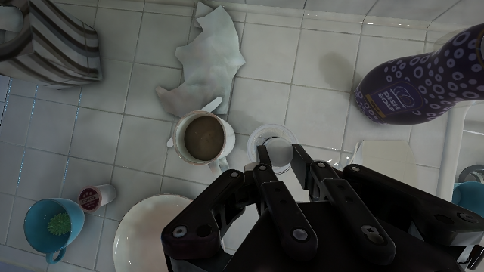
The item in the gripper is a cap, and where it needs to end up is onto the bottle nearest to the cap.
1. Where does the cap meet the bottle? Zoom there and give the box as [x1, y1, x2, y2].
[240, 90, 340, 190]
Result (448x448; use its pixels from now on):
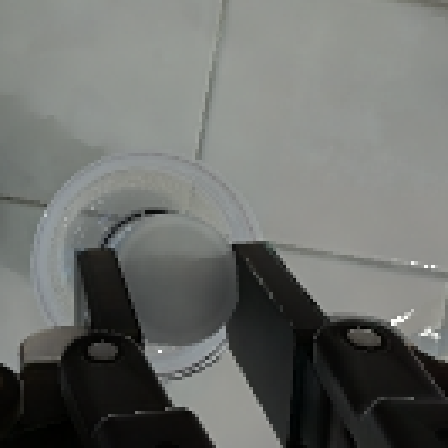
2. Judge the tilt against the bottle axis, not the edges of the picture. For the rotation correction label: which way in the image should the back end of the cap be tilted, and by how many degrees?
Left, 8°
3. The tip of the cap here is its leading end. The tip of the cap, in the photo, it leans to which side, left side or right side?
left
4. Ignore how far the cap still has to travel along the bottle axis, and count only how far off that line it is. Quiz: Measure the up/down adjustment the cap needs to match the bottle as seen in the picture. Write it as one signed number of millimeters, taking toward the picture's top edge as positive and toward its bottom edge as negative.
+2.0 mm
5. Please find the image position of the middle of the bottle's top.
(156, 270)
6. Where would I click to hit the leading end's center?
(161, 282)
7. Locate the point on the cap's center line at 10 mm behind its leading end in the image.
(172, 279)
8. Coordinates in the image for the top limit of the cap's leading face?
(160, 217)
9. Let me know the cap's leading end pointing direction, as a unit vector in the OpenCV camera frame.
[-0.03, 0.13, 0.99]
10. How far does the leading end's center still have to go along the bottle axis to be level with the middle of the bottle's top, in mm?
Unclear when looking along the axis: probably 3 to 23 mm. A look from the side would settle it.
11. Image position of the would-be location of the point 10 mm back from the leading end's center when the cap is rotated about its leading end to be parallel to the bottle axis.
(165, 284)
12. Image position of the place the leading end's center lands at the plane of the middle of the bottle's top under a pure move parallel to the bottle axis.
(158, 279)
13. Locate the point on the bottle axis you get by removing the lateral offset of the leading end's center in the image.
(159, 272)
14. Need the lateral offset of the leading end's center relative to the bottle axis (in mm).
2.1 mm
